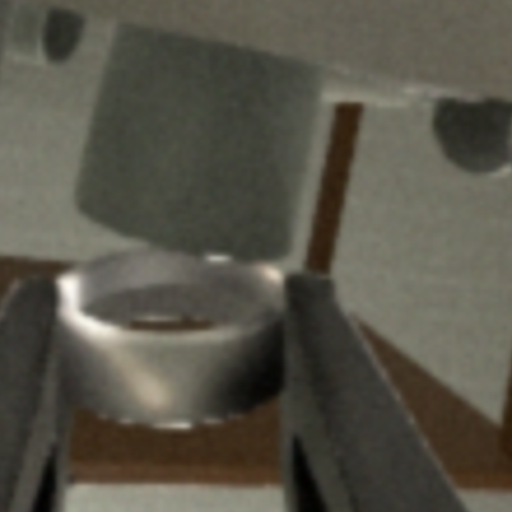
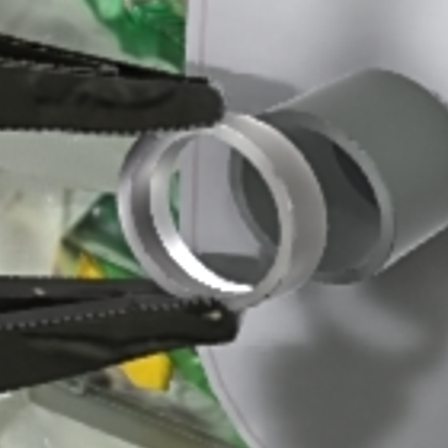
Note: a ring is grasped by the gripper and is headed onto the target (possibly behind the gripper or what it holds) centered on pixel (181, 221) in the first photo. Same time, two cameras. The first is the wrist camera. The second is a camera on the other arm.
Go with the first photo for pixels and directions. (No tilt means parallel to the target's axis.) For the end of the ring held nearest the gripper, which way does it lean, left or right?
right
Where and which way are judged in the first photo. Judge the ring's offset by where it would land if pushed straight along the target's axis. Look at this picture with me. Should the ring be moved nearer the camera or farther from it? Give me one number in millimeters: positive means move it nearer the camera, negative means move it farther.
-7 mm
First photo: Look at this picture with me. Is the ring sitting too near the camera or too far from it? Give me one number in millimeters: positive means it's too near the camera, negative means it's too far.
+7 mm
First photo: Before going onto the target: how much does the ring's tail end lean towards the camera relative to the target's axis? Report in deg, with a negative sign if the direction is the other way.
-4
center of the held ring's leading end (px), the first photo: (171, 287)
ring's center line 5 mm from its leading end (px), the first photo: (171, 334)
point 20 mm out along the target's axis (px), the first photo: (143, 397)
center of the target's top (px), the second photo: (310, 200)
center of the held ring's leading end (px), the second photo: (241, 208)
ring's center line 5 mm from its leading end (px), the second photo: (218, 213)
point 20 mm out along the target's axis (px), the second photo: (217, 253)
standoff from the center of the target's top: 5 mm
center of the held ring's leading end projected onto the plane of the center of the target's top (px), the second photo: (264, 196)
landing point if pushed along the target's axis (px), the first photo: (181, 239)
